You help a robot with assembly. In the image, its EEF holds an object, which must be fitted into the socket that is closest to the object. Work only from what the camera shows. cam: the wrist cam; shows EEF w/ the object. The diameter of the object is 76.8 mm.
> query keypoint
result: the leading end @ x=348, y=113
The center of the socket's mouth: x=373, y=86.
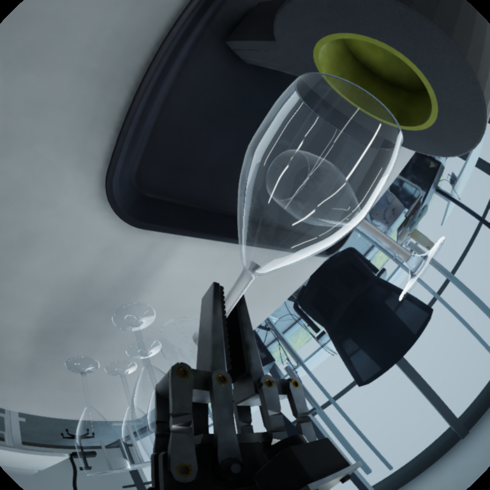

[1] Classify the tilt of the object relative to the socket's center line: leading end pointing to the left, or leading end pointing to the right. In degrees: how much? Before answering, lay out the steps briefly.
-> Leading end at x=348, y=113
50 mm back along its center line: x=306, y=182
If it were straight, that would be at x=305, y=181
The difference has a component of 1.2 px to the right
At about 1.77 px/mm, that's 1.2 / 1.77 = 0.7 mm
Its back end leans asin(0.7 / 50) = 1° that way, so its leading end points to the left
So: left, 1 deg
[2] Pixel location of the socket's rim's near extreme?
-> x=393, y=54
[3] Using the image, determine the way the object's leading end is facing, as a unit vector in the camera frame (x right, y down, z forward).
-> [0.50, -0.81, -0.30]
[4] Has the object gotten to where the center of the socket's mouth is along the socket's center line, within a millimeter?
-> no
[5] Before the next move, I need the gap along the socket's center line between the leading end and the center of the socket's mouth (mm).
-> 28.1 mm
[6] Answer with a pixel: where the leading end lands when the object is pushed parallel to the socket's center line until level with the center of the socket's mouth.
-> x=367, y=81
